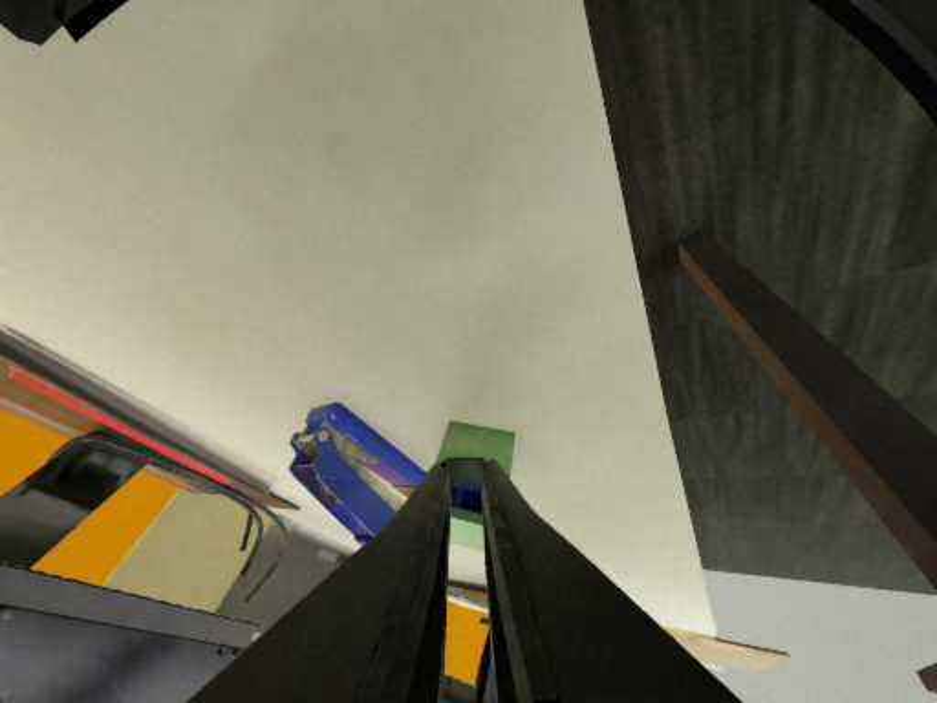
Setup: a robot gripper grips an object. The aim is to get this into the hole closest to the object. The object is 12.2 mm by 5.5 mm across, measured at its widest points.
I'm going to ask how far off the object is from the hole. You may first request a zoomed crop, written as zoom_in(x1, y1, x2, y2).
zoom_in(390, 400, 580, 590)
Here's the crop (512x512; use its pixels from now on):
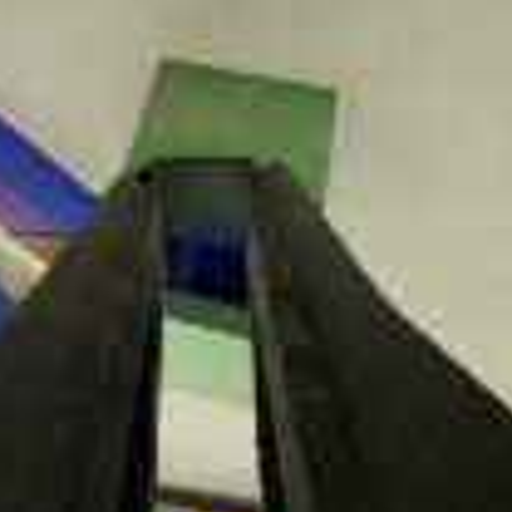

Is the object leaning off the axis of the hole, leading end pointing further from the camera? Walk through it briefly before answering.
Leading end at (207, 253)
30 mm back along its center line: (203, 191)
If it were straight, that would be at (198, 158)
The difference has a component of 33.1 px nearer to the camera
At about 8.06 px/mm, that's 33.1 / 8.06 = 4.1 mm
Its tail end leans asin(4.1 / 30) = 8° that way, so its leading end points further from the camera
Final answer: Yes

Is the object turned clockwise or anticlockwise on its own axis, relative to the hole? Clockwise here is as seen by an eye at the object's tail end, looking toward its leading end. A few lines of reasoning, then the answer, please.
Across its leading end, its midline runs from (166, 253) to (248, 253)
Matched to the hole, that would run from (168, 243) to (247, 263)
So it's rolled about 13° anticlockwise
Final answer: Anticlockwise

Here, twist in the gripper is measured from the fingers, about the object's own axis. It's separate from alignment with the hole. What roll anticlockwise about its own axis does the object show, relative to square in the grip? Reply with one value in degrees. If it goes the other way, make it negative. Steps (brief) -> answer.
Across its leading end, its midline runs from (166, 253) to (248, 253)
Square in the fingers, that would run from (166, 254) to (248, 252)
So it's rolled about 1° clockwise
Final answer: -1

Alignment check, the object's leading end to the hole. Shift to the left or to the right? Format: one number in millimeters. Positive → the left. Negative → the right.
-2.8

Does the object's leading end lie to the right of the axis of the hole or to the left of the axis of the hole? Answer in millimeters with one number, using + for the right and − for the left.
-2.8

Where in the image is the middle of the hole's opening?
(227, 267)

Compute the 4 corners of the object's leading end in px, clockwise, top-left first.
(167, 233), (247, 233), (248, 273), (166, 274)

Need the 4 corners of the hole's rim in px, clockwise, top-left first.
(186, 229), (280, 250), (270, 310), (172, 285)

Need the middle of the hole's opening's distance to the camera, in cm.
13.1 cm

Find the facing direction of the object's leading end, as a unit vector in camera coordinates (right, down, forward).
[0.01, 0.64, 0.77]

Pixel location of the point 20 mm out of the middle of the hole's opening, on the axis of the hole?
(224, 213)

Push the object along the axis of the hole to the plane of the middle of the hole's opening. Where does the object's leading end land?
(209, 270)

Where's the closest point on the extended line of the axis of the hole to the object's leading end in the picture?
(226, 251)
